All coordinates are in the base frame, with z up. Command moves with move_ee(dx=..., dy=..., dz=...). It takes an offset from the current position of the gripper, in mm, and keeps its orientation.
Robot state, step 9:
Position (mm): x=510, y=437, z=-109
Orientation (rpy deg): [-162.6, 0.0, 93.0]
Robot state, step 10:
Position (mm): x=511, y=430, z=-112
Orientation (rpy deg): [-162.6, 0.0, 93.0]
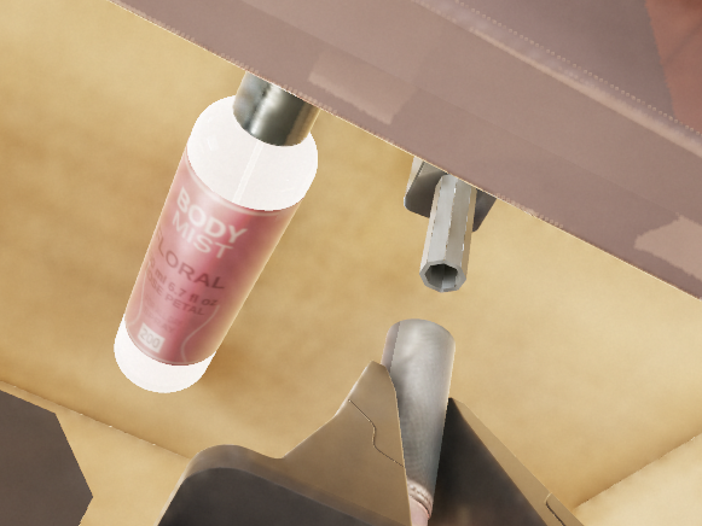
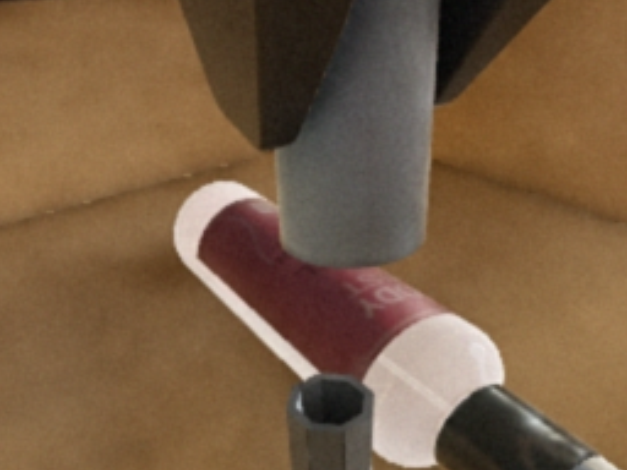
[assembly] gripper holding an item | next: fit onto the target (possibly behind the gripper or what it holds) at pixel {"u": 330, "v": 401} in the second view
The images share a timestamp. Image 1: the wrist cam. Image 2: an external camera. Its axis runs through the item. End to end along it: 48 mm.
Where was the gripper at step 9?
x=510, y=437, z=-109
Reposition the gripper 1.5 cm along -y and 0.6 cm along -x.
move_ee(dx=-6, dy=-15, dz=0)
